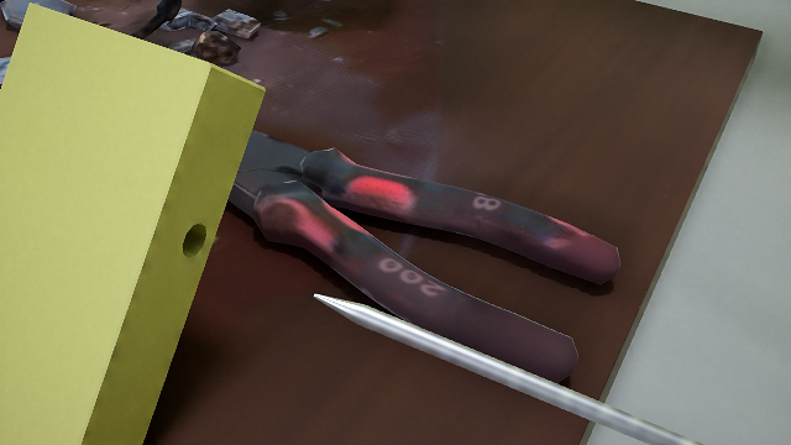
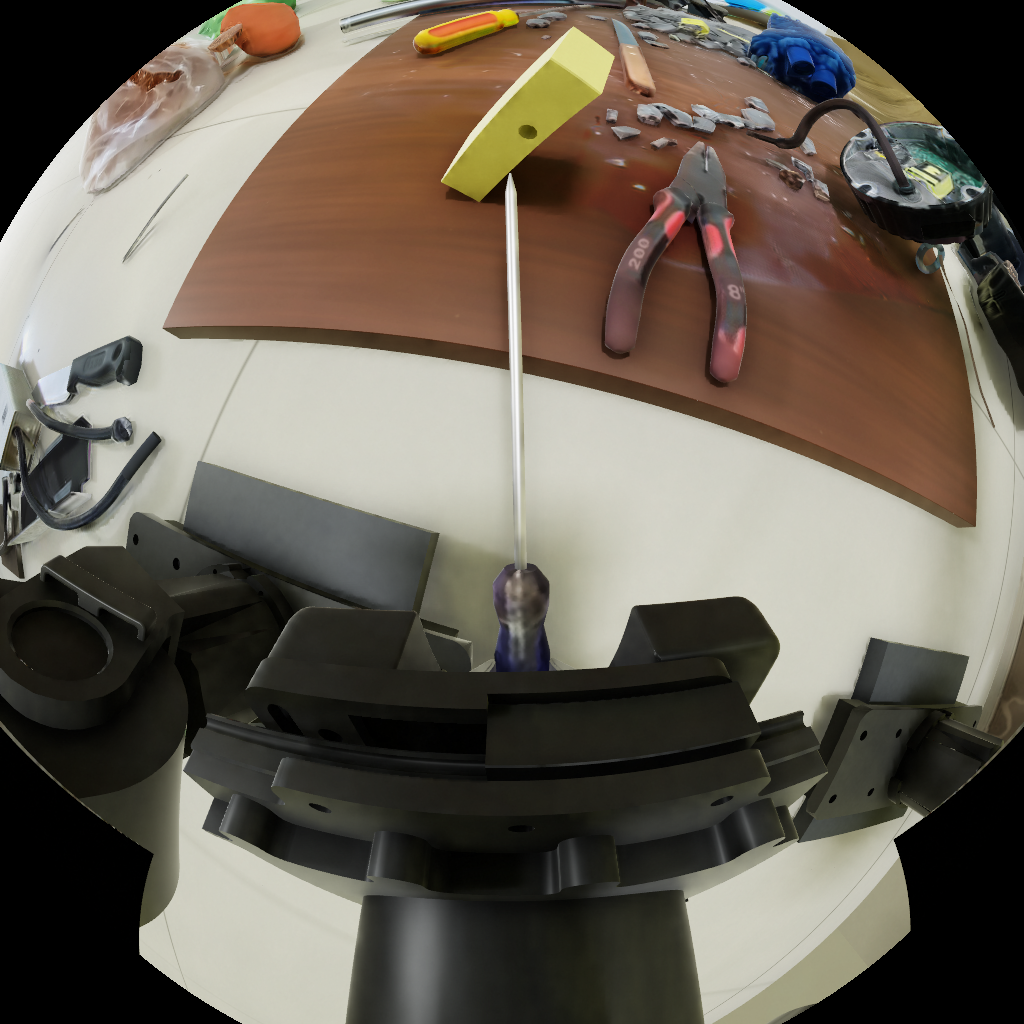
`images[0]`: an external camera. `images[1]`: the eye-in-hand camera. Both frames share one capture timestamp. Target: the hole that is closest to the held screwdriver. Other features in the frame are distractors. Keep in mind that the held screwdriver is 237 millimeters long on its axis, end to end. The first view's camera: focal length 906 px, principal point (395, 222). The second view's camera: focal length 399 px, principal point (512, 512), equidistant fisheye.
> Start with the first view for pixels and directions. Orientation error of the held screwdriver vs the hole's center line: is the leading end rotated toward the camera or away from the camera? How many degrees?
21° toward

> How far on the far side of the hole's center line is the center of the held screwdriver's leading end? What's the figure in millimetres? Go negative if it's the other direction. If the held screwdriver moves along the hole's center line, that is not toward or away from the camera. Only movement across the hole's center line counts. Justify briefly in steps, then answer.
The first view: leading end at (314, 295), hole at (194, 240)
The second view: leading end at (510, 173), hole at (527, 132)
Let g be the gap along the axis, d the offset away from the first view's camera, and s the offset downward in the first view
s ≈ 0.9 mm
In the first view it looks 27.6 mm out along the axis: 0.85 g + 0.52 d = 27.6
In the second view it looks 1.1 mm across the axis (right is positive): 0.91 d - 0.41 s = 1.1
Solving: g = 31.5 mm, d = 1.6 mm
Answer: +1.6

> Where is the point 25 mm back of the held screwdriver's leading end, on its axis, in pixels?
(421, 339)

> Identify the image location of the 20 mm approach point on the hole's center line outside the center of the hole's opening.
(268, 271)

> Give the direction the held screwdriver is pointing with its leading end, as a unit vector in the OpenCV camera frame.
[-0.92, -0.38, -0.01]

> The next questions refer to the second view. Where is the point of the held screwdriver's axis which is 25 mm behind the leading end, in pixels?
(511, 223)

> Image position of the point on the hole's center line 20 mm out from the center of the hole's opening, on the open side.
(516, 155)

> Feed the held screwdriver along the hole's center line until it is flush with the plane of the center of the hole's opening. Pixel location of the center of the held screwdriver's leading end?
(529, 135)

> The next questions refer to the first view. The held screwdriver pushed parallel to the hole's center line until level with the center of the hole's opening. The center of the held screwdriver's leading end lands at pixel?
(196, 245)
